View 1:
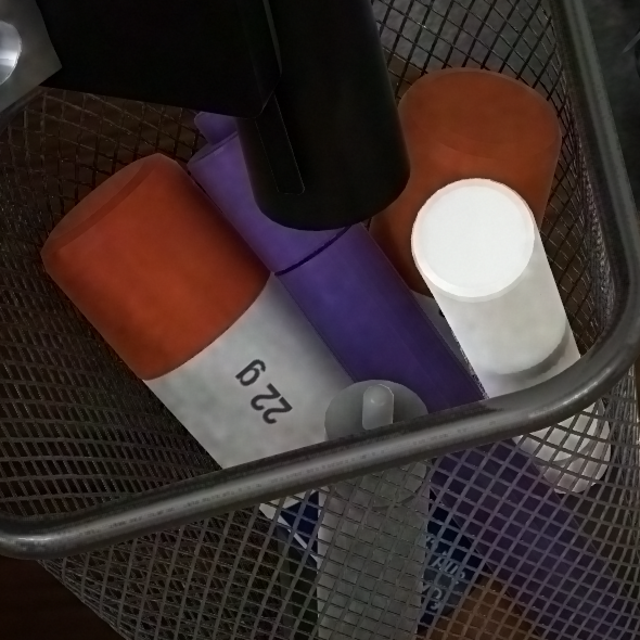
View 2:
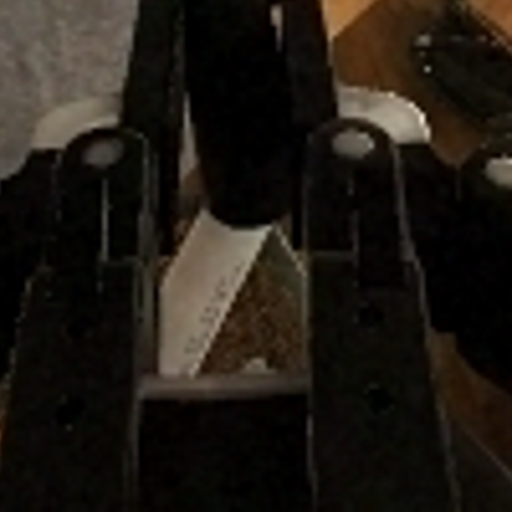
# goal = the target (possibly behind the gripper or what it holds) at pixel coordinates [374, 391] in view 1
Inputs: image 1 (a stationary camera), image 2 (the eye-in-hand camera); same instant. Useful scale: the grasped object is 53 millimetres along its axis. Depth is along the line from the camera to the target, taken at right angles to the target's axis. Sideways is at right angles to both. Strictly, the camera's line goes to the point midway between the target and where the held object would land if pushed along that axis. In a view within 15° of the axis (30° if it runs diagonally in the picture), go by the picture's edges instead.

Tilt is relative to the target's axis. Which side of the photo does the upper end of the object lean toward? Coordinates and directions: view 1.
The right.

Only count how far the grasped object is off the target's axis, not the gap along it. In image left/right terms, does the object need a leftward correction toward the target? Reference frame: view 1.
Yes

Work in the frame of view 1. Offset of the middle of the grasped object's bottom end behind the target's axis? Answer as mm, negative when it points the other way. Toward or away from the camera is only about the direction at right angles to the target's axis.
-4.4

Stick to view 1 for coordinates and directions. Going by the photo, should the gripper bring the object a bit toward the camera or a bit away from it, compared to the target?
A bit away from the camera, 4.4 mm.

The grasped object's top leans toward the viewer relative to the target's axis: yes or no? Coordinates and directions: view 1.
No

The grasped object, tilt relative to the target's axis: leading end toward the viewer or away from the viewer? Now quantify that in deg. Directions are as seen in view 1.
2.8 degrees toward

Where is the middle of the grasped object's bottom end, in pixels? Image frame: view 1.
(332, 180)

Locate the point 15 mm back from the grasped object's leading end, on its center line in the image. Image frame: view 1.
(306, 75)

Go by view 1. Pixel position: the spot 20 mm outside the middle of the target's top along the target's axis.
(325, 293)

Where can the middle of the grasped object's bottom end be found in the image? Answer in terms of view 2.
(253, 188)

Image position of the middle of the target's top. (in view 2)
(256, 365)

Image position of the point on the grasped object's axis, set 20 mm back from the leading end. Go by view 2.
(239, 103)

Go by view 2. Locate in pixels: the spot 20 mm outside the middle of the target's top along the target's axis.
(257, 299)

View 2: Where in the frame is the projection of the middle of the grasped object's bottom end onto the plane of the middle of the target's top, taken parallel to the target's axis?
(250, 326)

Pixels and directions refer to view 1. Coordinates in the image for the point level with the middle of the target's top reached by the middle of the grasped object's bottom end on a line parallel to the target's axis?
(430, 391)

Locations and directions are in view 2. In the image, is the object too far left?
Yes

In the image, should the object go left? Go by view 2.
No
